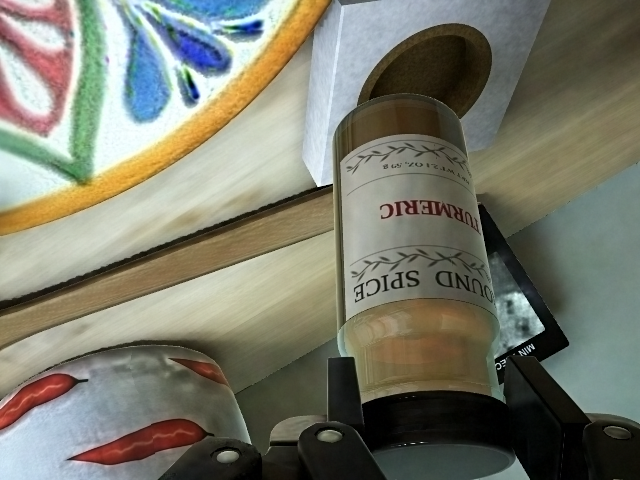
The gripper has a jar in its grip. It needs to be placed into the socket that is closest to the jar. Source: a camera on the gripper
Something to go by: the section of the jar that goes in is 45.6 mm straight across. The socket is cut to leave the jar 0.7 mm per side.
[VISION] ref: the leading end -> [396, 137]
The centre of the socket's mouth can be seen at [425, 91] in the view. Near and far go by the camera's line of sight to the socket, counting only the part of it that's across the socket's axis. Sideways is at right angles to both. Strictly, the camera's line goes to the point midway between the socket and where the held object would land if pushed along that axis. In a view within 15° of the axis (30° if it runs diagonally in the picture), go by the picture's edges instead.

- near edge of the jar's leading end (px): [368, 97]
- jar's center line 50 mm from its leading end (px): [409, 258]
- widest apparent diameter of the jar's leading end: 128 px
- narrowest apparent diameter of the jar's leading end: 86 px
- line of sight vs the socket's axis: 50°
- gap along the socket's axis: 17.2 mm
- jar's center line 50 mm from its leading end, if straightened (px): [468, 243]
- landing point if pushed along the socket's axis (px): [375, 107]

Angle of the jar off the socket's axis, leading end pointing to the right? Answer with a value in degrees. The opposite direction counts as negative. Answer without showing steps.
20

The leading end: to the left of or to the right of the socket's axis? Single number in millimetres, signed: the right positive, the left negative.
-17.8

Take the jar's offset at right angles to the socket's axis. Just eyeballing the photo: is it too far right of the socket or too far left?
It's too far left.
